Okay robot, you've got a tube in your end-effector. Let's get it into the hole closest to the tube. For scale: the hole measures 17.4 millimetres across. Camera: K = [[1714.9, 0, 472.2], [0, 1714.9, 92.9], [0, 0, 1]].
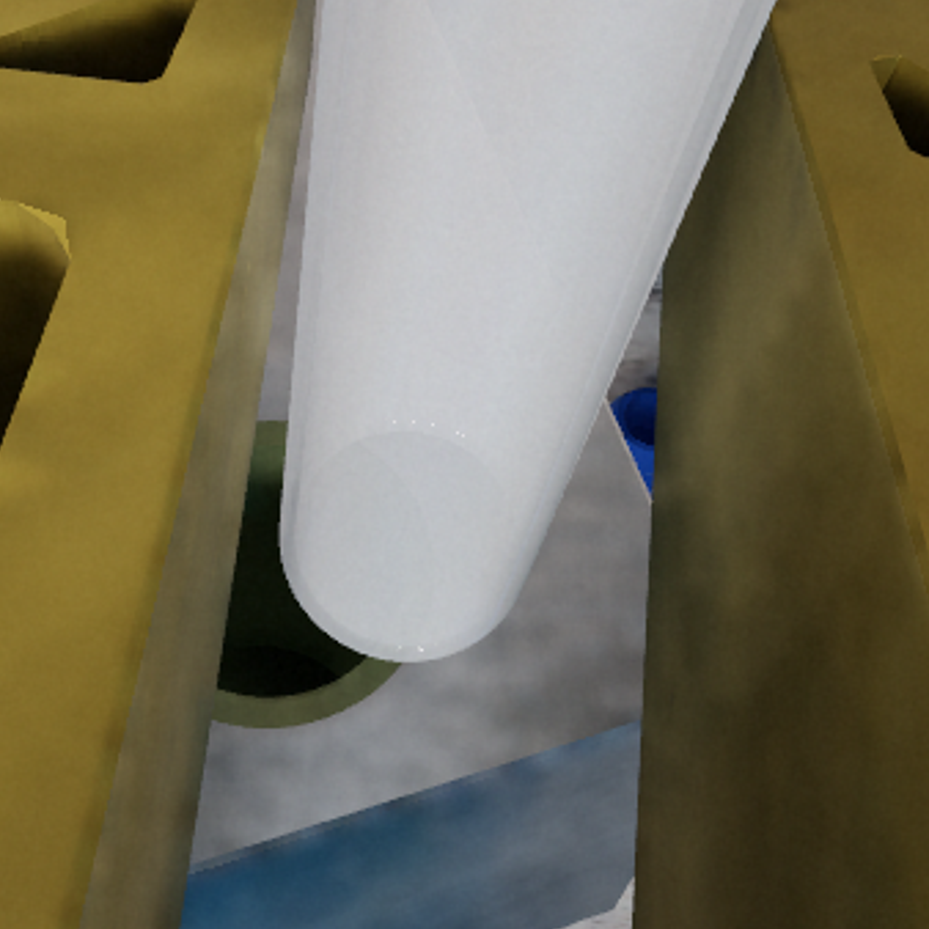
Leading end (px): [406, 536]
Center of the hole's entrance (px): [271, 565]
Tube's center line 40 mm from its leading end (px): [500, 158]
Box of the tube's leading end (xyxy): [279, 419, 530, 663]
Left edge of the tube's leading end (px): [280, 521]
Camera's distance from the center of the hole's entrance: 11.6 cm
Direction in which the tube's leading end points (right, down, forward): [-0.12, 0.57, 0.81]
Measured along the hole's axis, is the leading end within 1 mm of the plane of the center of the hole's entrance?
No
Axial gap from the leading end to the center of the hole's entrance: 14.3 mm
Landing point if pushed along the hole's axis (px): [386, 640]
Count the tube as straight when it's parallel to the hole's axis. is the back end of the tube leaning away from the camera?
no
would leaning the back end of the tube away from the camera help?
yes
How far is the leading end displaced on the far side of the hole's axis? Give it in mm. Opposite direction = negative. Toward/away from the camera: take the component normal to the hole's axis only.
-4.2
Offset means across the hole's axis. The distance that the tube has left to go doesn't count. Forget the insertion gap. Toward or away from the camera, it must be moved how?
Away from the camera
